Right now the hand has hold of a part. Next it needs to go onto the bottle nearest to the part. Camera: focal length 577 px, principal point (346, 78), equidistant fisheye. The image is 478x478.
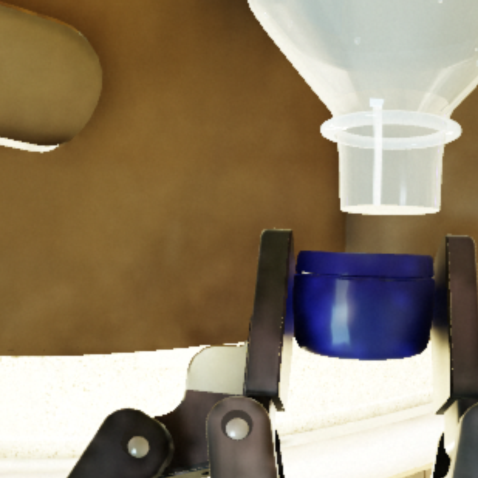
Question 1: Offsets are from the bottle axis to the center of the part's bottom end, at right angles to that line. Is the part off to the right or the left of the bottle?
It's off to the left.
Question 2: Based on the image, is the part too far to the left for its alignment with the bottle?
Yes
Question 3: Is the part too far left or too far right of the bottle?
left
